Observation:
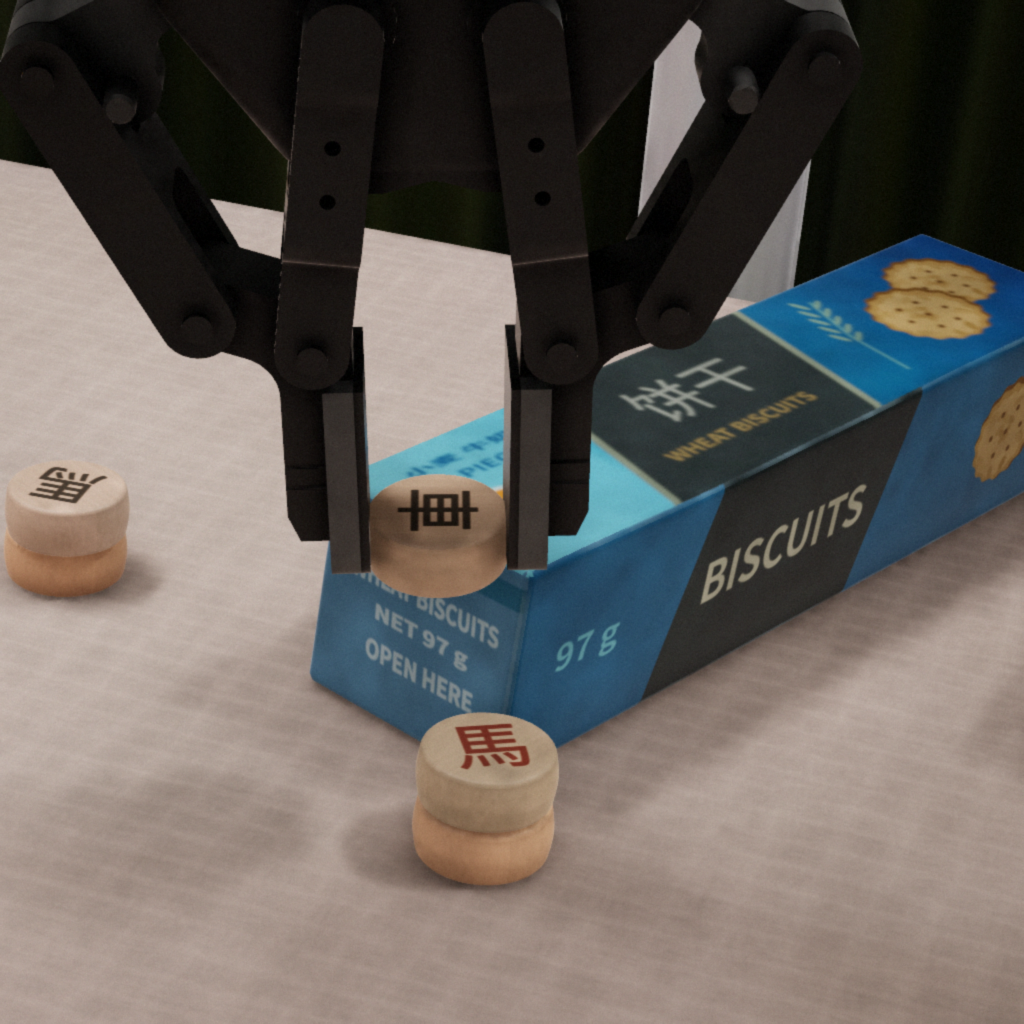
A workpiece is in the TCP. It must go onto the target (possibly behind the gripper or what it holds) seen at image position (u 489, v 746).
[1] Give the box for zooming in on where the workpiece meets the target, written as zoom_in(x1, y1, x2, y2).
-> zoom_in(260, 450, 660, 850)
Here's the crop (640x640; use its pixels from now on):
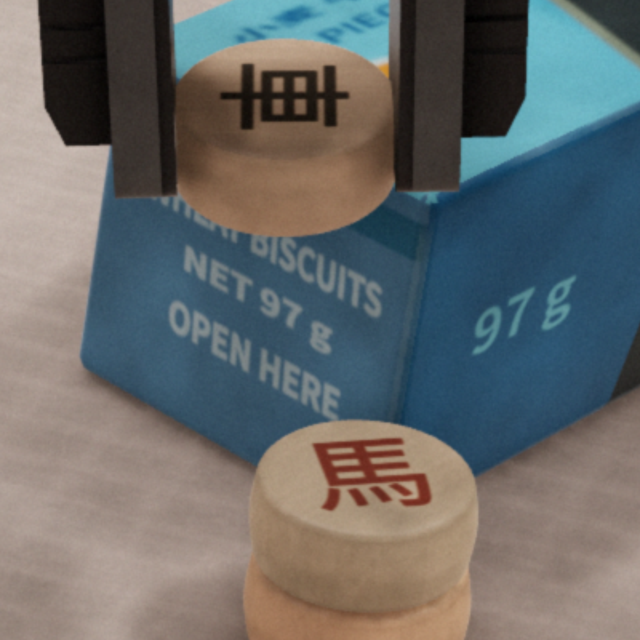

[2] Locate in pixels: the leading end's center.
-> (284, 176)

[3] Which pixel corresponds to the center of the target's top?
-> (366, 474)

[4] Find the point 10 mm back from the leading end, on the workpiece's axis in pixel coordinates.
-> (284, 99)

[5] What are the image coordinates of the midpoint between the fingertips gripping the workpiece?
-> (283, 97)

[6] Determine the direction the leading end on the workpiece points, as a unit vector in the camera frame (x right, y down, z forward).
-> [-0.01, 0.83, 0.55]

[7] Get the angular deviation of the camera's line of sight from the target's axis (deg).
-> 57.7

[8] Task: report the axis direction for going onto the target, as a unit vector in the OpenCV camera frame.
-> [-0.07, 0.89, 0.46]

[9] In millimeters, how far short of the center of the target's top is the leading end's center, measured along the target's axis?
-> 31 mm

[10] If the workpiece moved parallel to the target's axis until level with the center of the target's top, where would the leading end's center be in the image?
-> (268, 418)

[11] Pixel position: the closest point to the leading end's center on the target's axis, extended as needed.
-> (386, 229)

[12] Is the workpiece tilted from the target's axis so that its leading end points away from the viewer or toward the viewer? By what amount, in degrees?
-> 6.1 degrees away

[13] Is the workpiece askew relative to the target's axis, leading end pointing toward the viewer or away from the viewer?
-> Away

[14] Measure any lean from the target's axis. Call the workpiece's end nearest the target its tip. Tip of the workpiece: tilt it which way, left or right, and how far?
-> 3.3° to the left

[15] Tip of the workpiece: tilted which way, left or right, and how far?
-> 3.3° to the right

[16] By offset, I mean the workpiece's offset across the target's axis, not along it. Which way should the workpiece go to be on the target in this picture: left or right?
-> right

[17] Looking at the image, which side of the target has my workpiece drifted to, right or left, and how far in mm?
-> Left, 11 mm

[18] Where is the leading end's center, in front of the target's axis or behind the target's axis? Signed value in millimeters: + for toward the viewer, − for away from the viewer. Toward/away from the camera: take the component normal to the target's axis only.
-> -10

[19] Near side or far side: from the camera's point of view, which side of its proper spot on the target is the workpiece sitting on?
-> Far side
